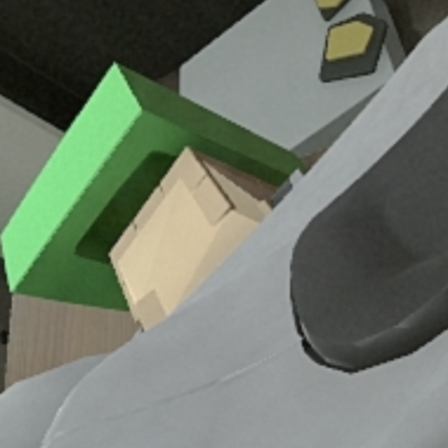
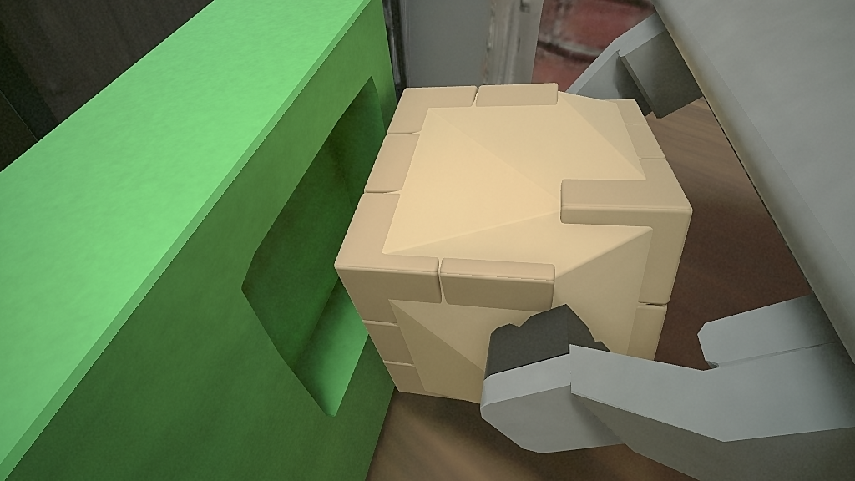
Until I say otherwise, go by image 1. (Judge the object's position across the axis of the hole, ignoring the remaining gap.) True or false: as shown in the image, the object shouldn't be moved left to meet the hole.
False
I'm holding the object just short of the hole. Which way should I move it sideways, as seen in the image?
Left.
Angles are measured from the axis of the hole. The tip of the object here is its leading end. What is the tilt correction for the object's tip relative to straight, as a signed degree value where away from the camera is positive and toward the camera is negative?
-6°
